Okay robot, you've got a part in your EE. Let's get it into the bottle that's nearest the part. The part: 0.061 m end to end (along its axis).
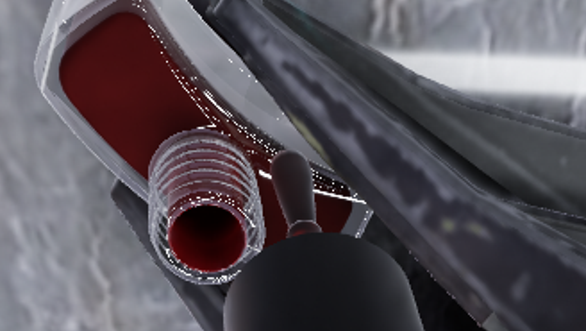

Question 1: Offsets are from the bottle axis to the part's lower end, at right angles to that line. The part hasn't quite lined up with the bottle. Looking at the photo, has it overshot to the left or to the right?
It has overshot to the right.
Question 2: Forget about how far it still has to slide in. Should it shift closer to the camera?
No
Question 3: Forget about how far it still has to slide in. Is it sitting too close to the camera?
Yes
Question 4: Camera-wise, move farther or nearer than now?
Farther
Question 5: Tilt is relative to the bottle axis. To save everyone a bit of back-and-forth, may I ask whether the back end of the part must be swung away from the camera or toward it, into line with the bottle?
Toward
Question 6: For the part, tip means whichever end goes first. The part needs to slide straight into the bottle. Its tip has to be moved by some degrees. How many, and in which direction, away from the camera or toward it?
3 degrees, away from the camera.
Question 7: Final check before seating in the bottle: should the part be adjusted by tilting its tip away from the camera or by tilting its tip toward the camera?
It should be adjusted by tilting its tip 3° away from the camera.
